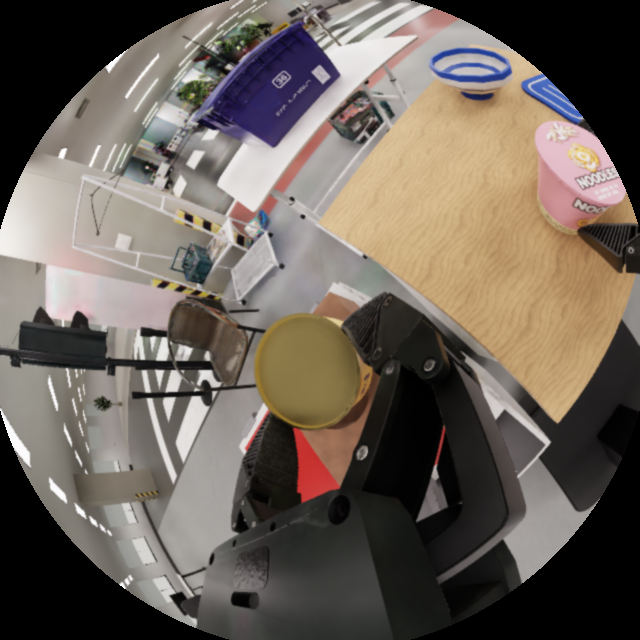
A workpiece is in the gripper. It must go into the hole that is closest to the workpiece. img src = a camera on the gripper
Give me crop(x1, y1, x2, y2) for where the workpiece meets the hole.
crop(210, 210, 470, 470)
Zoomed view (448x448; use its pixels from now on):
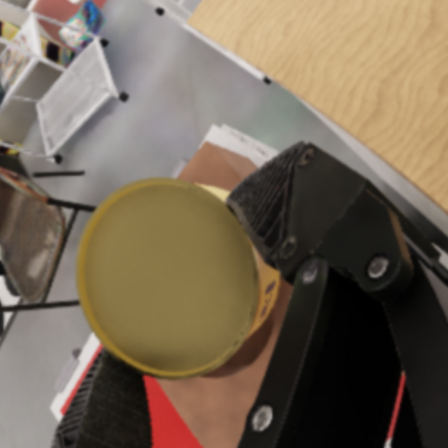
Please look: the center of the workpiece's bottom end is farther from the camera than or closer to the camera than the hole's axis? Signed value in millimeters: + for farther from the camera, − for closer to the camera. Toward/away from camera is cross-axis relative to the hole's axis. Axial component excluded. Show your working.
Leading end at (199, 269), hole at (202, 302)
Gap along the axis ≈ 11.7 mm
Pushed straight in, it lands at (213, 267)
Its miss has a component of 15.2 px closer to the camera
Scale that way ≈ 1.76 px/mm
Offset = 15.2 / 1.76 = 8.6 mm
So: -8.6
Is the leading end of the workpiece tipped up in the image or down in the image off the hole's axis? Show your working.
Leading end at (199, 269)
30 mm back along its center line: (168, 278)
If it were straight, that would be at (154, 271)
The difference has a component of 8.2 px down in the image
At about 2.61 px/mm, that's 8.2 / 2.61 = 3.1 mm
Its rear end leans asin(3.1 / 30) = 6° that way, so its leading end points up in the image
So: Up
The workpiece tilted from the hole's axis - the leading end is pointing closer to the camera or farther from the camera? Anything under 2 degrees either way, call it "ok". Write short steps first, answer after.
If it were straight, the workpiece would be seen about 35° from end-on
It's seen about 23° from end-on
Its rear end leans 35 - 23 = 12° closer to the camera, so its leading end points farther from the camera
So: Farther
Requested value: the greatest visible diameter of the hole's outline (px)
155 px
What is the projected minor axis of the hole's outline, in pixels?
129 px
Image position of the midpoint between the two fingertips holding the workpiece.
(179, 260)
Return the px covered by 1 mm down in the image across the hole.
2.1
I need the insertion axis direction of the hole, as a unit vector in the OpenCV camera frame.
[0.59, 0.12, 0.80]
